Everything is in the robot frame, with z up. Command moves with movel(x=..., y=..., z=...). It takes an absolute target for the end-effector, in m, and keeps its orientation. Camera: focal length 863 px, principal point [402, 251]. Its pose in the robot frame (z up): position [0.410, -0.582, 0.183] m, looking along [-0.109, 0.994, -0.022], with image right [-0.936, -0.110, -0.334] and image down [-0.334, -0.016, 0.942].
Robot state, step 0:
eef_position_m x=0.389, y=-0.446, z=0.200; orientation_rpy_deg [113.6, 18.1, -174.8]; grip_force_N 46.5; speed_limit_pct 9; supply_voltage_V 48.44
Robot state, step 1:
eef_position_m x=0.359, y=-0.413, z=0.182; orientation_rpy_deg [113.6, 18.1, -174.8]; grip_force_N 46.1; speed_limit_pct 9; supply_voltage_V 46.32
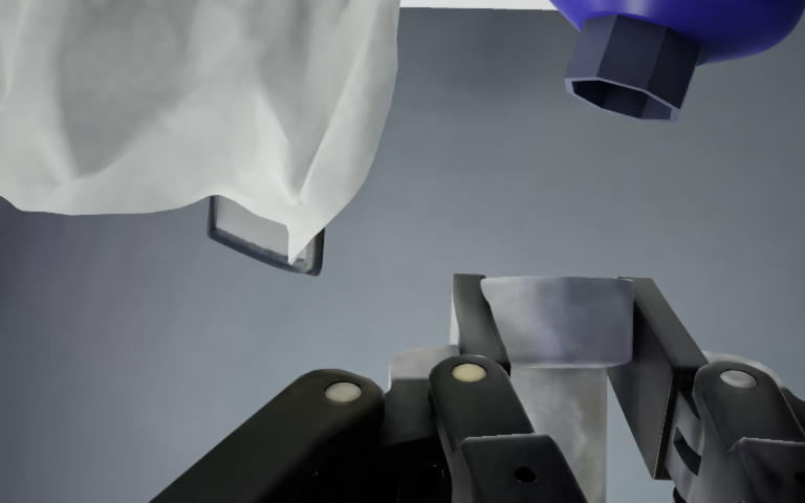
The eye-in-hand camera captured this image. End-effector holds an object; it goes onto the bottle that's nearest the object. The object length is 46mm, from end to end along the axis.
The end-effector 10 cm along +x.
movel(x=0.459, y=-0.413, z=0.182)

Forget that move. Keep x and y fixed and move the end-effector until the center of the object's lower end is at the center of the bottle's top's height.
movel(x=0.359, y=-0.413, z=0.146)
